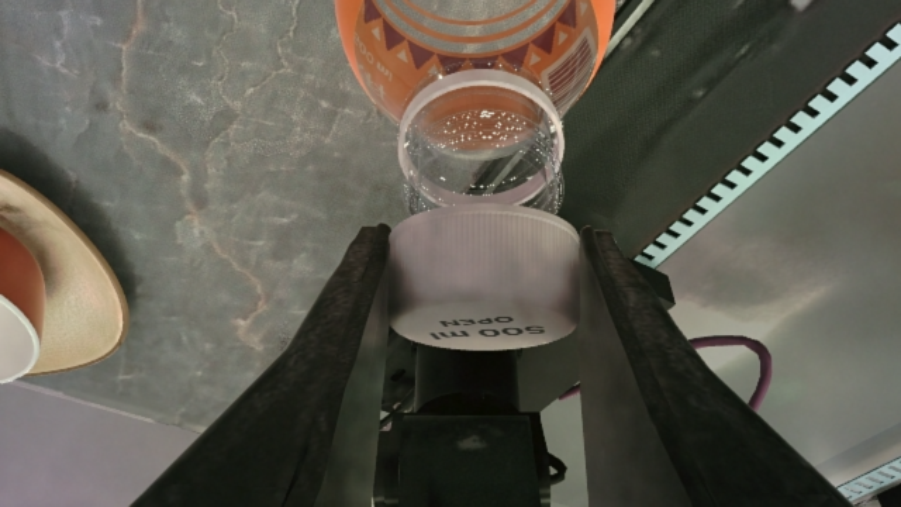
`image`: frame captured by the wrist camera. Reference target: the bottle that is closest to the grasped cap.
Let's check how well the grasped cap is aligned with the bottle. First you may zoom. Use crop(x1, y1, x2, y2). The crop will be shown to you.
crop(330, 40, 610, 320)
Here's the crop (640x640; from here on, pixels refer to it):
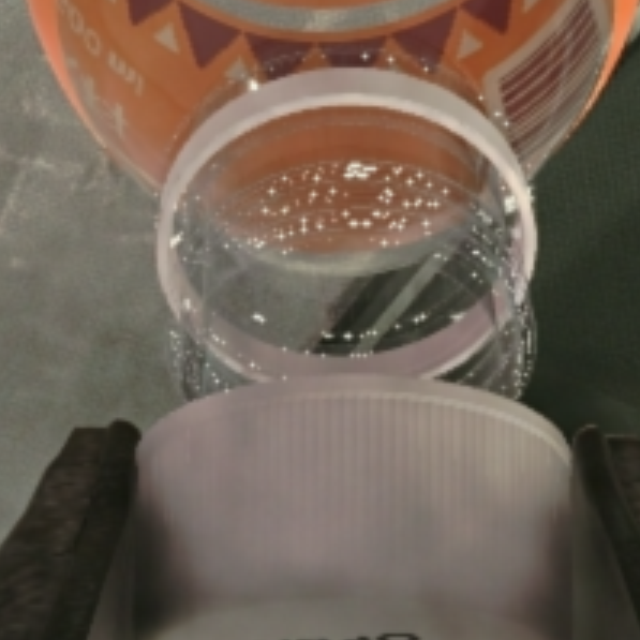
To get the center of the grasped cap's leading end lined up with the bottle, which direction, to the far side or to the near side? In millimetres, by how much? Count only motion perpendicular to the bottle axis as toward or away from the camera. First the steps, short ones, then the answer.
Leading end at (351, 466), bottle at (346, 370)
Gap along the axis ≈ 8.2 mm
Pushed straight on, it lands at (348, 387)
Its miss has a component of 16.6 px to the far side
Scale that way ≈ 10.17 px/mm
Offset = 16.6 / 10.17 = 1.6 mm
=> 1.6 mm to the near side
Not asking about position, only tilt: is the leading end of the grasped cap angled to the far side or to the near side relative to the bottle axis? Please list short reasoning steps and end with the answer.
Leading end at (351, 466)
10 mm back along its center line: (351, 603)
If it were straight, that would be at (355, 574)
The difference has a component of 37.0 px to the far side
At about 9.77 px/mm, that's 37.0 / 9.77 = 3.8 mm
Its back end leans asin(3.8 / 10) = 22° that way, so its leading end points to the near side
=> near side
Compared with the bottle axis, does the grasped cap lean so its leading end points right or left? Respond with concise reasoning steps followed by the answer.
Leading end at (351, 466)
10 mm back along its center line: (351, 603)
If it were straight, that would be at (355, 574)
The difference has a component of 4.9 px left
At about 15.0 px/mm, that's 4.9 / 15.0 = 0.3 mm
Its back end leans asin(0.3 / 10) = 2° that way, so its leading end points right
=> right
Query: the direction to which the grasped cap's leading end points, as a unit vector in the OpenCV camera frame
[0.01, -0.93, 0.37]
